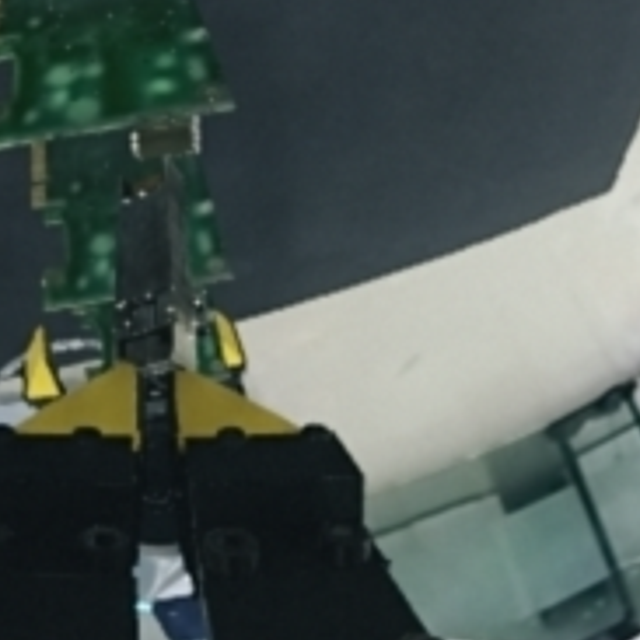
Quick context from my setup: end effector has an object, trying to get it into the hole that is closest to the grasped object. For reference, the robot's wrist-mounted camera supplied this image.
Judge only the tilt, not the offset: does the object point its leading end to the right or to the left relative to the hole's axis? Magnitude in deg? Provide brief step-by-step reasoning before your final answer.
Leading end at (150, 174)
50 mm back along its center line: (154, 351)
If it were straight, that would be at (187, 358)
The difference has a component of 30.0 px to the left
At about 5.22 px/mm, that's 30.0 / 5.22 = 5.7 mm
Its back end leans asin(5.7 / 50) = 7° that way, so its leading end points to the right
=> right, 7°

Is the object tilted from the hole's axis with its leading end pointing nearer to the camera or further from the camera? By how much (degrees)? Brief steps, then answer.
If it were straight, the object would be seen about 47° from end-on
It's seen about 42° from end-on
Its back end leans 47 - 42 = 5° nearer to the camera, so its leading end points further from the camera
=> further, 5°

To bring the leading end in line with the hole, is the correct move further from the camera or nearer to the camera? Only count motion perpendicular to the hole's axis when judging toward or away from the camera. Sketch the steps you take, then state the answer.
Leading end at (150, 174), hole at (165, 142)
Gap along the axis ≈ 4.8 mm
Pushed straight in, it lands at (148, 160)
Its miss has a component of 14.9 px further from the camera
Scale that way ≈ 2.88 px/mm
Offset = 14.9 / 2.88 = 5.2 mm
=> nearer

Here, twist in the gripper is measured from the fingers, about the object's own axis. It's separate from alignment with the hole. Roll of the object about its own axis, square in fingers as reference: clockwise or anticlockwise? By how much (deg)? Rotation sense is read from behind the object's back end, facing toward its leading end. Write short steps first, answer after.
Across its leading end, its midline runs from (126, 184) to (175, 163)
Square in the fingers, that would run from (122, 174) to (178, 174)
So it's rolled about 31° anticlockwise
=> anticlockwise, 31°

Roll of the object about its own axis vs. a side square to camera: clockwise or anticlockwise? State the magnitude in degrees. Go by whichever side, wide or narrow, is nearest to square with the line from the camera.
anticlockwise, 29°

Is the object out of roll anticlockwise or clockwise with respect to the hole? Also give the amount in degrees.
anticlockwise, 24°
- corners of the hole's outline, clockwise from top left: (134, 132), (192, 122), (194, 151), (139, 160)
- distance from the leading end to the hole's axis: 7.3 mm
